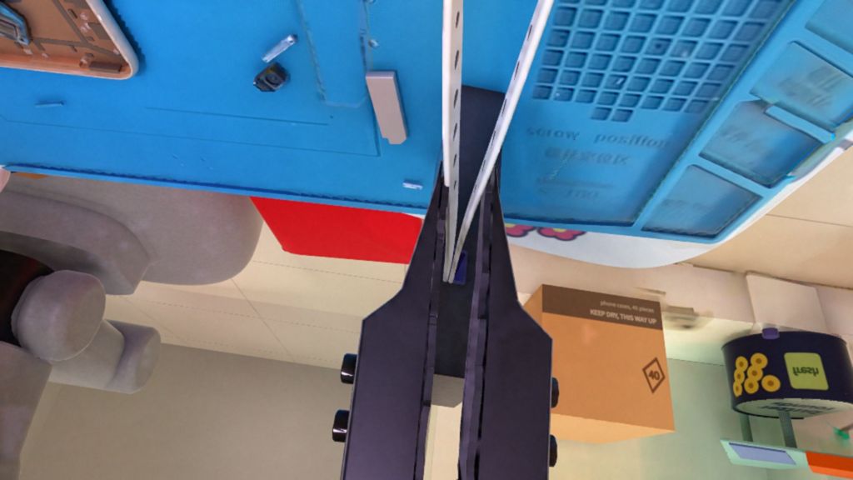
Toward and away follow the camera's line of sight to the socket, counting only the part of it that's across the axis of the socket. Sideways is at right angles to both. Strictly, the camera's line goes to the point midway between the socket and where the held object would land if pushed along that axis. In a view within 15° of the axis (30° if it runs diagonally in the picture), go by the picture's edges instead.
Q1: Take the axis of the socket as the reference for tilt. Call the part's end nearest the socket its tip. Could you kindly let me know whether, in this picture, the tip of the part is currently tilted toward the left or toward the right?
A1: The tip is tilted toward the right.
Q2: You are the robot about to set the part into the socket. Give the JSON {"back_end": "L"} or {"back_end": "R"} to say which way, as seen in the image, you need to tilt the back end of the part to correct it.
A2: {"back_end": "R"}
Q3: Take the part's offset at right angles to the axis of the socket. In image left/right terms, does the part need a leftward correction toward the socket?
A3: No
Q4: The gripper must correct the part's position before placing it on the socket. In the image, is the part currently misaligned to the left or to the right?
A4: To the left
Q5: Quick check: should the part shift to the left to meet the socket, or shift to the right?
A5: It should shift to the right.
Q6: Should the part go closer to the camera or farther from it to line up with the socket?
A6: Farther
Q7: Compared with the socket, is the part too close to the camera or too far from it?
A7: Too close
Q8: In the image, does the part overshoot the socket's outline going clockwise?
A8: Yes.
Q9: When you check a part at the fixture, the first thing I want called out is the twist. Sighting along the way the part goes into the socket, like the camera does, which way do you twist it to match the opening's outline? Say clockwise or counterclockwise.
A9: counterclockwise
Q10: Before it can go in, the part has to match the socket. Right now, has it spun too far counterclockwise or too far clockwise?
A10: clockwise
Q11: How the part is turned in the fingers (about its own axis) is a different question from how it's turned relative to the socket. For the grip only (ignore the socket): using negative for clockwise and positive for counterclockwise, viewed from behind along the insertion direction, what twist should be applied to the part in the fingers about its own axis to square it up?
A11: 8°
